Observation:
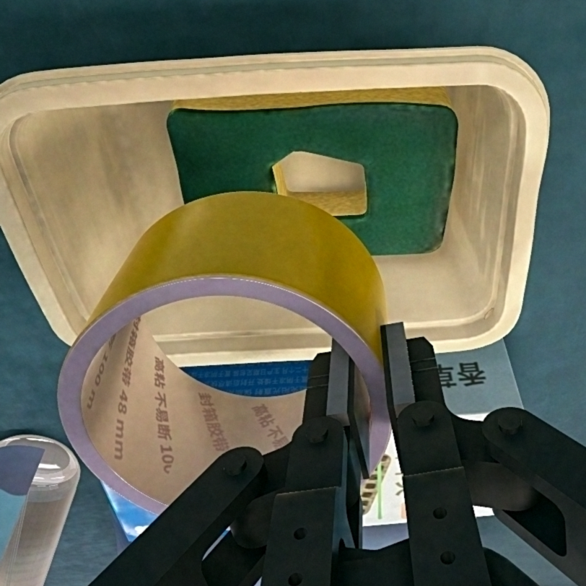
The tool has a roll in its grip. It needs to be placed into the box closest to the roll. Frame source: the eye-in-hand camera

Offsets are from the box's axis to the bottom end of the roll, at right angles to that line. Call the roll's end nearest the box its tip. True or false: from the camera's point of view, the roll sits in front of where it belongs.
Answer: False

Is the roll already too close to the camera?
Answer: No

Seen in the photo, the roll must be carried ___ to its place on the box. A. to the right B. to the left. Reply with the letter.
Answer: A

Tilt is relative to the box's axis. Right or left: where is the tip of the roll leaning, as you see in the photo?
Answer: right

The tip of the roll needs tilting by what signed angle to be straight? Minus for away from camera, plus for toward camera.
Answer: +9.0°

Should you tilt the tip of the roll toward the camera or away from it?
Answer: toward

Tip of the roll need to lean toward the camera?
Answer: Yes
